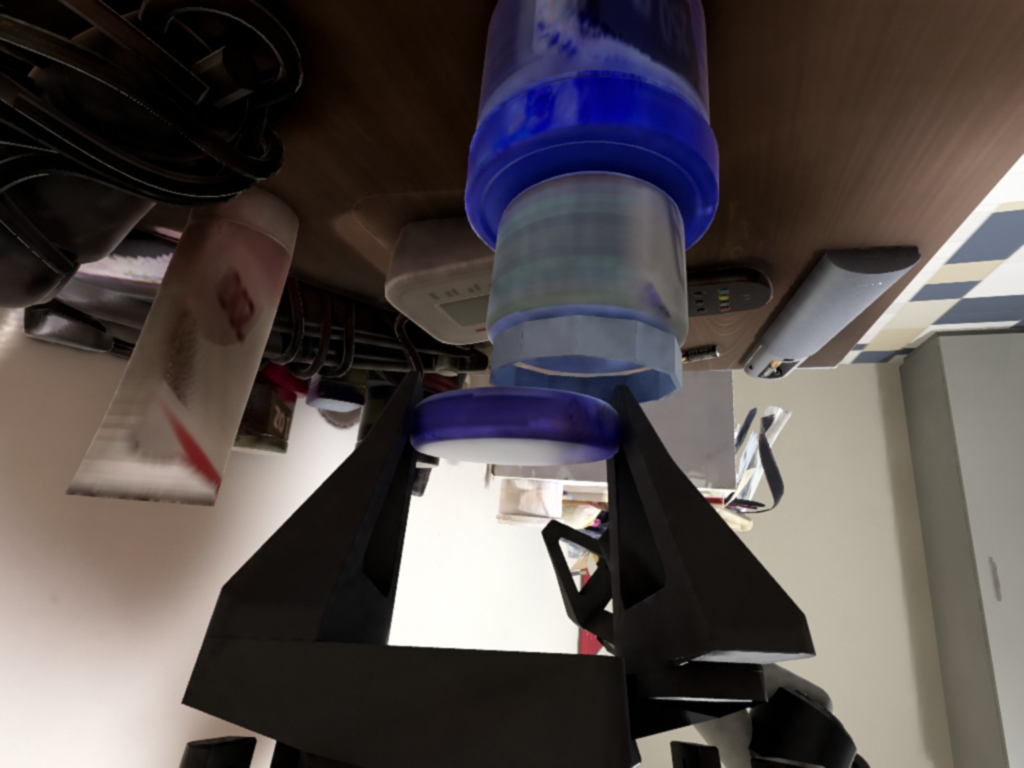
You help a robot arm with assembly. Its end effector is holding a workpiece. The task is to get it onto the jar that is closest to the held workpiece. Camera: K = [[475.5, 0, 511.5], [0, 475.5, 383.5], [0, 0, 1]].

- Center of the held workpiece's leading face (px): (517, 410)
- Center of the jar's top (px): (581, 386)
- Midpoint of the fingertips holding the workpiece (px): (517, 387)
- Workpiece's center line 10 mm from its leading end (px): (516, 443)
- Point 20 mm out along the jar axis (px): (578, 456)
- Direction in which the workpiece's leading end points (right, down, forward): [0.05, -0.96, 0.28]
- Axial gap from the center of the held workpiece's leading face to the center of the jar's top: 6.6 mm
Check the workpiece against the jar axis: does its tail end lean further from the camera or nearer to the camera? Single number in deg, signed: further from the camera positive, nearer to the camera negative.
-1
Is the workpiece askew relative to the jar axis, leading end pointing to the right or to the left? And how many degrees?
Left, 2°
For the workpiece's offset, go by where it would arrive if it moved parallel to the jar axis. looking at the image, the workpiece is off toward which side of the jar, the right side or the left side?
the left side
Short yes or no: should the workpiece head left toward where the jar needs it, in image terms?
No
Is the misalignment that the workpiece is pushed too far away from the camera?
Yes
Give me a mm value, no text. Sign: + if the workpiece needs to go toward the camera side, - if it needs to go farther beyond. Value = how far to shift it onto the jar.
7.4
